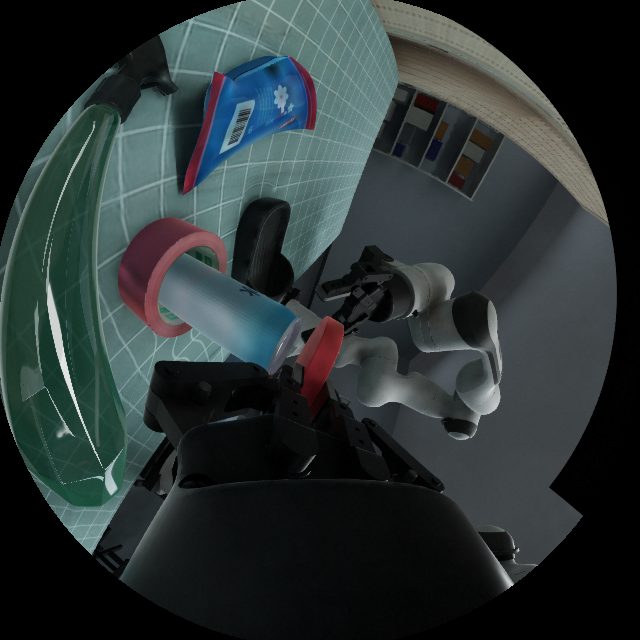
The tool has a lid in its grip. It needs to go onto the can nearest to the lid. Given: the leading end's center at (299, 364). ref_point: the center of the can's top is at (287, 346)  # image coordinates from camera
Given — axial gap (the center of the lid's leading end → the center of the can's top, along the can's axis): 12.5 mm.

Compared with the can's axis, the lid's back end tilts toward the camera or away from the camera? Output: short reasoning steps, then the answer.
If it were straight, the lid would be seen about 86° from end-on
It's seen about 96° from end-on
Its back end leans 96 - 86 = 10° away from the camera, so its leading end points toward the camera
Answer: Away
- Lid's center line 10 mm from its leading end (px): (309, 370)
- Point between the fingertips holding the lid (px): (306, 386)
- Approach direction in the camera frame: [-0.88, -0.46, 0.08]
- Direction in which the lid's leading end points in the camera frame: [-0.87, -0.49, -0.10]
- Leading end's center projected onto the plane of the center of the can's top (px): (286, 357)
